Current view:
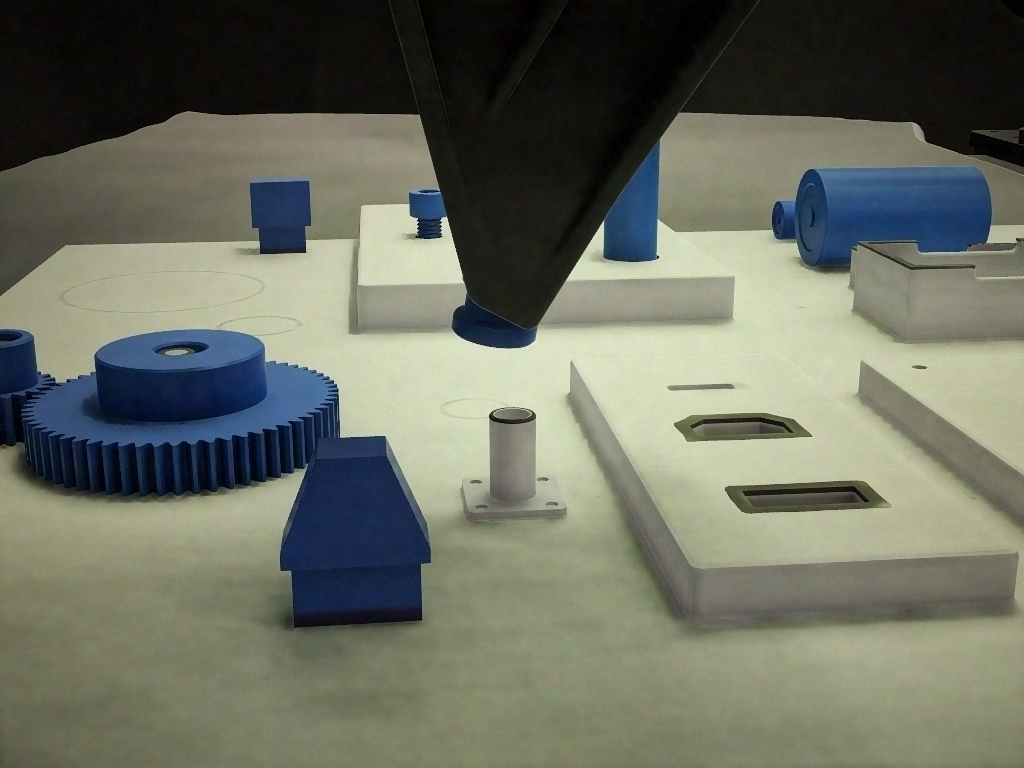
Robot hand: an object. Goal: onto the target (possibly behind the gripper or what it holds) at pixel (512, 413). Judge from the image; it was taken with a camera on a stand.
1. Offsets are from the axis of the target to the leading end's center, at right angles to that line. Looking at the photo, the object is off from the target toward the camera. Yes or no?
Yes
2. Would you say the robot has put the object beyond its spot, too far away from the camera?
No
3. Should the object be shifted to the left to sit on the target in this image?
No
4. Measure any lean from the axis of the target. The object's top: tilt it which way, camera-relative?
Away from the camera.
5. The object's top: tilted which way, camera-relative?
Toward the camera.
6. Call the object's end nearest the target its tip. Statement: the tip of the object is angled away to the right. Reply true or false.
false
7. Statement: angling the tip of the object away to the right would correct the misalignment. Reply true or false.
true
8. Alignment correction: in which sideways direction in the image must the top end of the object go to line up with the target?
Left
